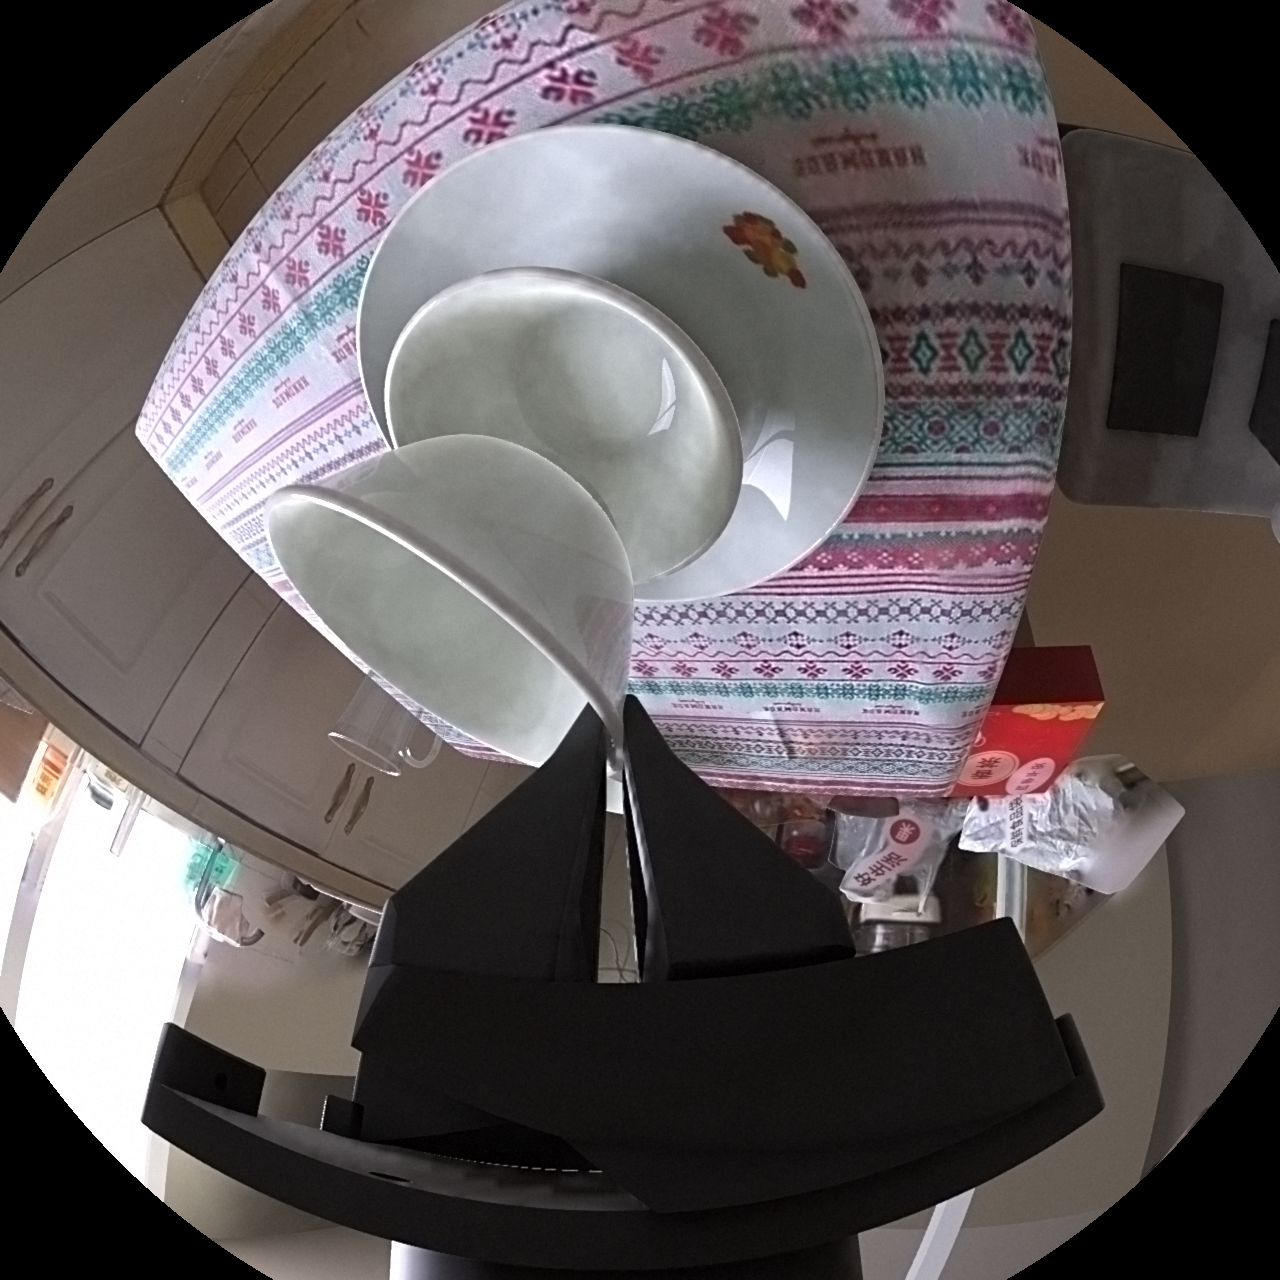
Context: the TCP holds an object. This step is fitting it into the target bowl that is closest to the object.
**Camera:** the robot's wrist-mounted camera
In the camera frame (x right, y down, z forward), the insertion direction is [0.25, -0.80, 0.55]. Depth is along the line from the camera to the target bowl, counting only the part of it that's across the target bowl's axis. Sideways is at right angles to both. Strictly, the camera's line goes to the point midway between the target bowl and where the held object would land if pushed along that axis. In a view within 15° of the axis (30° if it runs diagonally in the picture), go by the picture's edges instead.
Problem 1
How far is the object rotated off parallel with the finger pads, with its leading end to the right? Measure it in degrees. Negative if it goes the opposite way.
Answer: 25.6
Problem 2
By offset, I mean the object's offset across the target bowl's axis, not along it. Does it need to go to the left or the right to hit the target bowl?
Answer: left
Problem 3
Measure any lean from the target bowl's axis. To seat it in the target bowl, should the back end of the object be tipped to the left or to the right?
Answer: right
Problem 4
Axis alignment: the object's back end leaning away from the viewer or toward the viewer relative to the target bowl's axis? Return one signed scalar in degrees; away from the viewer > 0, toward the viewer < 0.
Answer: 6.7
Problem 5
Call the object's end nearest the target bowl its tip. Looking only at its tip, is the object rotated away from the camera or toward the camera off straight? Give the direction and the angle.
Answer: Toward the camera, 6.7°
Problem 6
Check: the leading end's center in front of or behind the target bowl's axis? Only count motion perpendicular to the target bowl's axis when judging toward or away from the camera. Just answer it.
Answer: behind
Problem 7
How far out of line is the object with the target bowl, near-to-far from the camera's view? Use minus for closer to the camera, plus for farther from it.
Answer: +14.6 mm
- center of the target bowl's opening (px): (543, 457)
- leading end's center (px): (535, 515)
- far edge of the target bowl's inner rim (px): (489, 550)
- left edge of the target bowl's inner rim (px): (393, 370)
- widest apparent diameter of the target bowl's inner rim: 355 px
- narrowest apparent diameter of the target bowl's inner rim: 276 px
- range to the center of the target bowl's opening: 14.4 cm
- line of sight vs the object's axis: 55.3°
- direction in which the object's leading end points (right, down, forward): [0.41, -0.77, 0.49]
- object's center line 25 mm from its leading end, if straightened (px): (500, 578)
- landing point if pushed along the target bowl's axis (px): (544, 500)
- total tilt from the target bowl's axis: 9.7°
